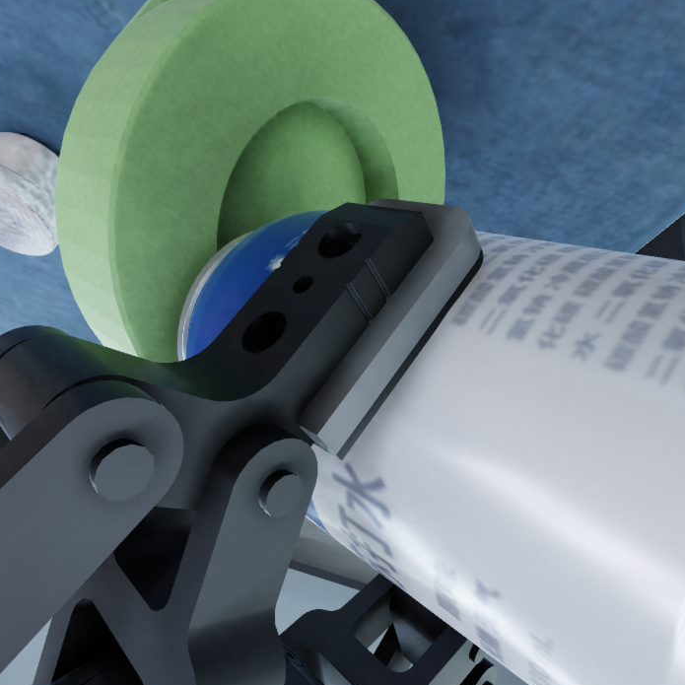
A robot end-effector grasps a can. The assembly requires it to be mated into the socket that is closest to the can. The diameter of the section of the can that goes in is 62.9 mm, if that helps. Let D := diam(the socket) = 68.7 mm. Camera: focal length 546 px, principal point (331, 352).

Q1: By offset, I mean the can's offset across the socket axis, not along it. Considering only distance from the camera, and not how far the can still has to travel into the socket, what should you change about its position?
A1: Move it farther from the camera
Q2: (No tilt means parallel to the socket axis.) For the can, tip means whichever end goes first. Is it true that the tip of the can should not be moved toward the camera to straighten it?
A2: No
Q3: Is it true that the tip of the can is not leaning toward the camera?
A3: Yes
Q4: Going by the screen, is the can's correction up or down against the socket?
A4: The correction is up on the screen.
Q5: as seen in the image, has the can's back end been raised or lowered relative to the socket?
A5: it's been raised.
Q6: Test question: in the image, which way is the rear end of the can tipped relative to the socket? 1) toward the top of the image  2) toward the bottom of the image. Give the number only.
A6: 1
